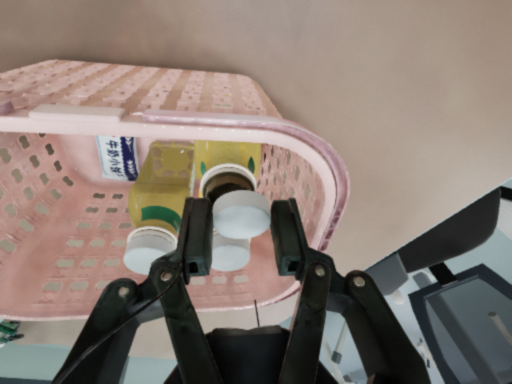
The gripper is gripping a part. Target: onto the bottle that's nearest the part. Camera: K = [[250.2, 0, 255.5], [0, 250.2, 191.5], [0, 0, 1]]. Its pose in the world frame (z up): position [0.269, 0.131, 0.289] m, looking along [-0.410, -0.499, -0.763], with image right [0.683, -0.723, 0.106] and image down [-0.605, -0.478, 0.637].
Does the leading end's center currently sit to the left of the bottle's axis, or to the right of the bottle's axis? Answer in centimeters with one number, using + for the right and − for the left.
0.8

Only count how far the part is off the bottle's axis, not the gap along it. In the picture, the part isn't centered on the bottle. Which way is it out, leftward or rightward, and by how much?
Rightward, 8 mm

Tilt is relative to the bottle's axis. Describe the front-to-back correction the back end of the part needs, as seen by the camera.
Leaning toward the camera

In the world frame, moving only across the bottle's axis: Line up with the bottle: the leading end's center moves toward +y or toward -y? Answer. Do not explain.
+y

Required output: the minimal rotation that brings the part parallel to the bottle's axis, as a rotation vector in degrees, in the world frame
[-5, 7, 0]

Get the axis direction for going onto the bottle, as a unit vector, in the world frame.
[0.00, 0.00, -1.00]

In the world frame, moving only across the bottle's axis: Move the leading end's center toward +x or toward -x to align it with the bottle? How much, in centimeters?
-x, 0.6 cm

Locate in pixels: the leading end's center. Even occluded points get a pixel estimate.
[241, 208]

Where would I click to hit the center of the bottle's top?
[229, 201]

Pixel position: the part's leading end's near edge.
[240, 189]

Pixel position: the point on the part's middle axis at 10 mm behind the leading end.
[242, 220]

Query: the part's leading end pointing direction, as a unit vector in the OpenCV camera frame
[-0.08, -0.75, 0.66]

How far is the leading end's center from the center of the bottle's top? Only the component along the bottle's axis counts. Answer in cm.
0.9 cm

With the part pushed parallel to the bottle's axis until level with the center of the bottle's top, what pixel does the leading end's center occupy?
[240, 200]
